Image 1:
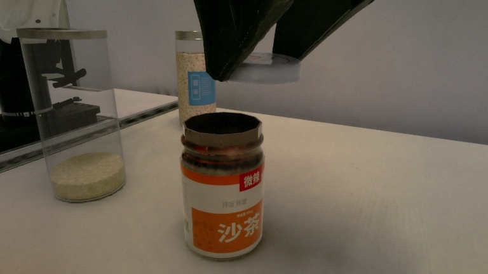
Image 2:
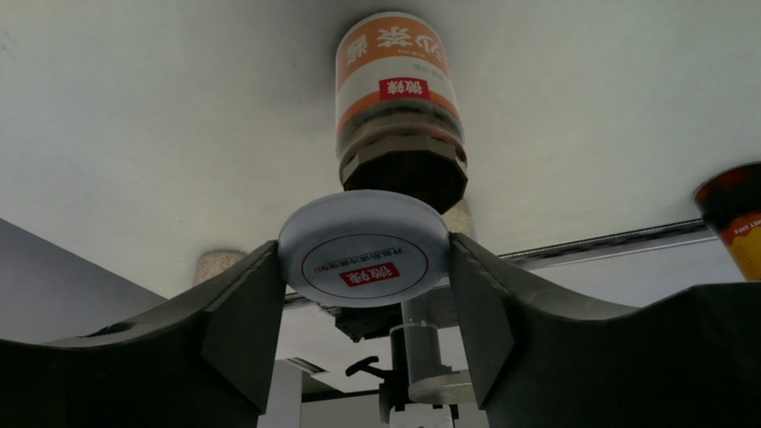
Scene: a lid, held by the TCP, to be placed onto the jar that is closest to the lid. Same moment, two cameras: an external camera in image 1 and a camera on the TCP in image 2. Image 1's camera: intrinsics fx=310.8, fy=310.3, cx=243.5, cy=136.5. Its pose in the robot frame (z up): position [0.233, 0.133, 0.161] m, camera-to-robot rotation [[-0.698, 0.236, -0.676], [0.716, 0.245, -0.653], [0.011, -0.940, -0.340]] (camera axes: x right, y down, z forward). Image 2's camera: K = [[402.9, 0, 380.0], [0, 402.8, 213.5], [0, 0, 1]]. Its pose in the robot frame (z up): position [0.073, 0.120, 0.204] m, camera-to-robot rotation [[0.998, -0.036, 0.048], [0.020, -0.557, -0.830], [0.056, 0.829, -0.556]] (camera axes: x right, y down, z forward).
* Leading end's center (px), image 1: (254, 74)
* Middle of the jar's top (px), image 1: (222, 121)
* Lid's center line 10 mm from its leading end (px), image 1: (255, 59)
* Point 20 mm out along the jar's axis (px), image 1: (222, 94)
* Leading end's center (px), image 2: (364, 244)
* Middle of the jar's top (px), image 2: (405, 192)
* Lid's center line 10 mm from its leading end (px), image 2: (365, 268)
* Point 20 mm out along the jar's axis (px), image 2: (409, 230)
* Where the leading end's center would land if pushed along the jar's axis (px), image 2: (361, 176)
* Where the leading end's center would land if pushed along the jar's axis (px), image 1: (253, 120)
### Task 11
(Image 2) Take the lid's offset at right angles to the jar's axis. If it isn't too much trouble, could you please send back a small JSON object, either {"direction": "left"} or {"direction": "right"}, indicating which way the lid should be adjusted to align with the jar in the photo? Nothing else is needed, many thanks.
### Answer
{"direction": "right"}
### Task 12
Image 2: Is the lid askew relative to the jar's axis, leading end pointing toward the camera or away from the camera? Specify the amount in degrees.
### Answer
Away, 4.2°
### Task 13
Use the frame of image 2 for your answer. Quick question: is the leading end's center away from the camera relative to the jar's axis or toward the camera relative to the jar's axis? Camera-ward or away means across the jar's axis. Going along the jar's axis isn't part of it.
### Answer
Toward
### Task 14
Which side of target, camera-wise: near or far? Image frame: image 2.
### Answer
Near.
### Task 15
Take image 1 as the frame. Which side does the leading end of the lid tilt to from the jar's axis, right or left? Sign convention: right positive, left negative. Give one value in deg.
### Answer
-3.1
